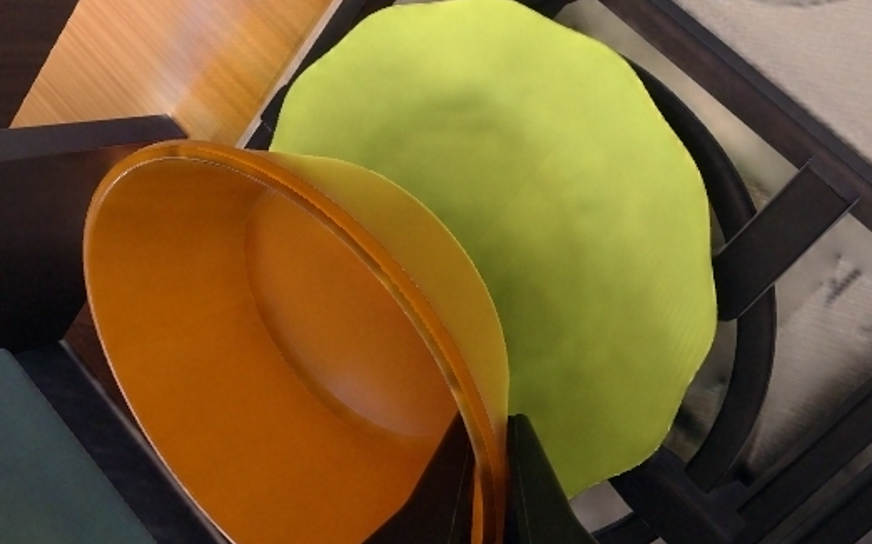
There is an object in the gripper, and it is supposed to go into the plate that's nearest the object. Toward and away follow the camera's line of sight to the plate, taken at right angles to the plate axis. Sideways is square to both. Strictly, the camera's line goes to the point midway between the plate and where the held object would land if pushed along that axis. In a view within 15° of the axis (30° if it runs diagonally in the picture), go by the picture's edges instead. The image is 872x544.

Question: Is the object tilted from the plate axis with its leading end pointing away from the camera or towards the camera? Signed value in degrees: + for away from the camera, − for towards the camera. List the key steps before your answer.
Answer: If it were straight, the object would be seen about 33° from end-on
It's seen about 52° from end-on
Its back end leans 52 - 33 = 19° away from the camera, so its leading end points towards the camera
So: -19
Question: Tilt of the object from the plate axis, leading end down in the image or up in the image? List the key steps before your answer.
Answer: Leading end at [373, 306]
20 mm back along its center line: [291, 375]
If it were straight, that would be at [304, 333]
The difference has a component of 35.0 px down in the image
At about 6.85 px/mm, that's 35.0 / 6.85 = 5.1 mm
Its back end leans asin(5.1 / 20) = 15° that way, so its leading end points up in the image
So: up
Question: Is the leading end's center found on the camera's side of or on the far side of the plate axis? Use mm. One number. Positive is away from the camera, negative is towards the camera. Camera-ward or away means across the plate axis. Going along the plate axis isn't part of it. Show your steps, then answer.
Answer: Leading end at [373, 306], plate at [445, 265]
Gap along the axis ≈ 35.8 mm
Pushed straight in, it lands at [466, 270]
Its miss has a component of 18.4 px towards the camera
Scale that way ≈ 4.59 px/mm
Offset = 18.4 / 4.59 = 4.0 mm
So: -4.0
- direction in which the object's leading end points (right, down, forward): [0.60, -0.41, 0.68]
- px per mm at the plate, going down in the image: 5.2
